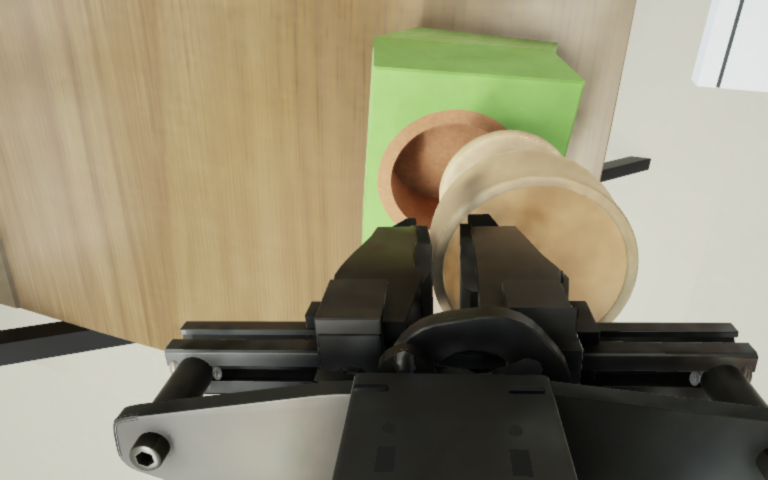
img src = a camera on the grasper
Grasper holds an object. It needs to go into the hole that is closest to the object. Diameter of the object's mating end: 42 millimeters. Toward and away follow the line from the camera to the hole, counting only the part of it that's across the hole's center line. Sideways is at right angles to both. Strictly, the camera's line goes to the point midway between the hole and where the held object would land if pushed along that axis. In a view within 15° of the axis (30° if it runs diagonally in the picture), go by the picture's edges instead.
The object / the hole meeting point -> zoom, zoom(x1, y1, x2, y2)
zoom(340, 0, 710, 370)
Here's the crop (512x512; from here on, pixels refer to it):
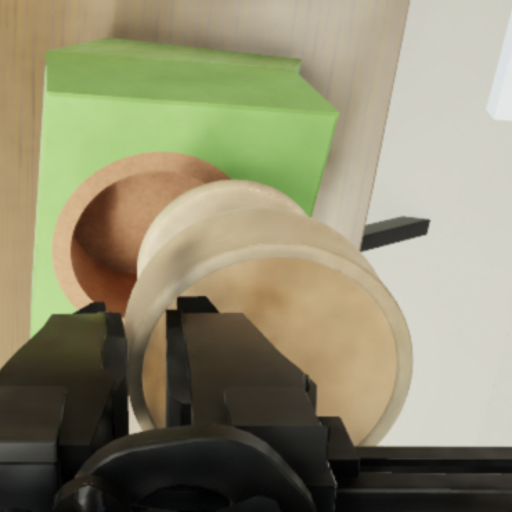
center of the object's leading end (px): x=227, y=268
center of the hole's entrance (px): x=153, y=250
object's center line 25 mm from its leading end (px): x=241, y=308
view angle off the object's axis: 20°
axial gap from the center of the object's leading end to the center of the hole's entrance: 21 mm
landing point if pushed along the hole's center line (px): x=211, y=230
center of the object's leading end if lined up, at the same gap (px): x=164, y=290

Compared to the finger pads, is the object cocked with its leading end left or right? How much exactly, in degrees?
left, 1°

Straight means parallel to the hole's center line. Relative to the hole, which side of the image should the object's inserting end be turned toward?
Left

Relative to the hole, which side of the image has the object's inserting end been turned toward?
Right

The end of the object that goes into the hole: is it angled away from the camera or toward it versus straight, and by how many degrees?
Away from the camera, 10°
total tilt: 10°
